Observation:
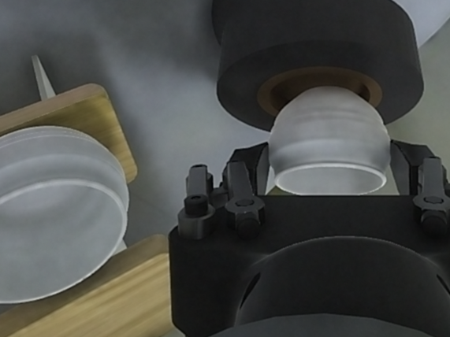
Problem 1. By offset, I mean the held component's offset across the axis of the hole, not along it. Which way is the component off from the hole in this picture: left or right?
right
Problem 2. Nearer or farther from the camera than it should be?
nearer
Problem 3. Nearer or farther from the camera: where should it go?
farther
